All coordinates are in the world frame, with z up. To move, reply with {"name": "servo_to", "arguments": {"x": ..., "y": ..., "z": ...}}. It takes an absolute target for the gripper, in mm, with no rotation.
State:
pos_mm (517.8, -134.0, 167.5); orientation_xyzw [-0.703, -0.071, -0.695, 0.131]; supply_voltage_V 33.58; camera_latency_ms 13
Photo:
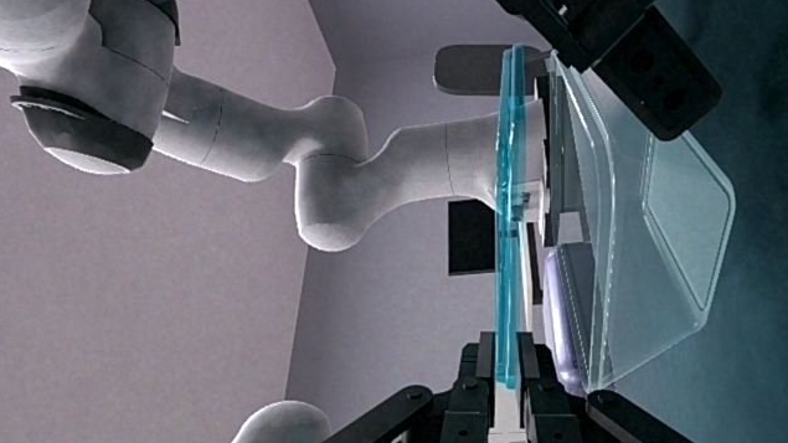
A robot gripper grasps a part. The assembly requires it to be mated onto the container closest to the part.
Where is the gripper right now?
(517.8, -134.0, 167.5)
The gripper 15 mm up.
{"name": "servo_to", "arguments": {"x": 517.8, "y": -134.0, "z": 182.5}}
